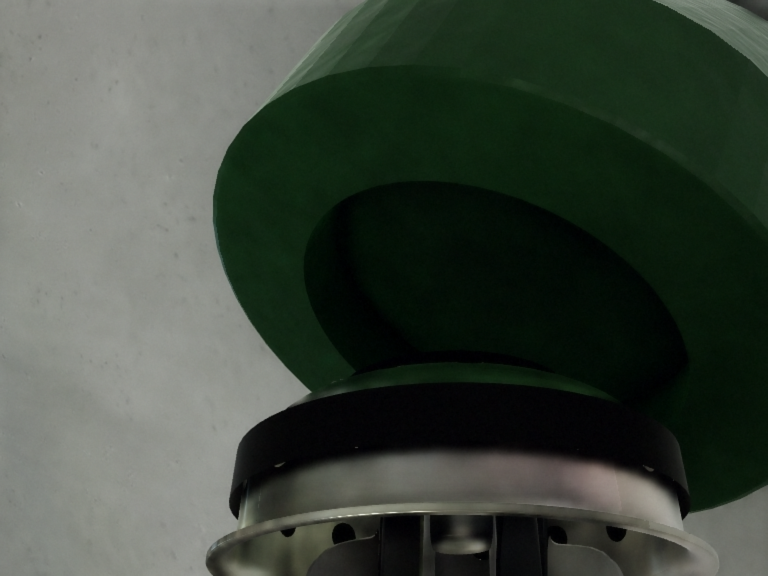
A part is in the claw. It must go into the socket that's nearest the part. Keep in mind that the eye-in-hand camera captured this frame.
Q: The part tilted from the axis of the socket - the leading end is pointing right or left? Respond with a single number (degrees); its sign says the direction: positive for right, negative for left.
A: -24.3
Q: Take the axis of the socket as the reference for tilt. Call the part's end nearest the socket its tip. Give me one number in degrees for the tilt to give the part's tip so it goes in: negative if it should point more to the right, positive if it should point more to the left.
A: -24.3°
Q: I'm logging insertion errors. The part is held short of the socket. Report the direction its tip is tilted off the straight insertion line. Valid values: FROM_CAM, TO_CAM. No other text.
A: TO_CAM
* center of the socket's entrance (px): [481, 339]
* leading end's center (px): [453, 400]
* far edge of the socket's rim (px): [438, 429]
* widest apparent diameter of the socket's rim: 410 px
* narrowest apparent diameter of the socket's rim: 243 px
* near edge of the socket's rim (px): [543, 208]
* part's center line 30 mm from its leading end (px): [456, 569]
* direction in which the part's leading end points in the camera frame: [0.02, -0.87, 0.50]
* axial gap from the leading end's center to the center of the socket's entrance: 15.1 mm
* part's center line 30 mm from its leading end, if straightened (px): [385, 542]
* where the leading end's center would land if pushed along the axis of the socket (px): [481, 339]
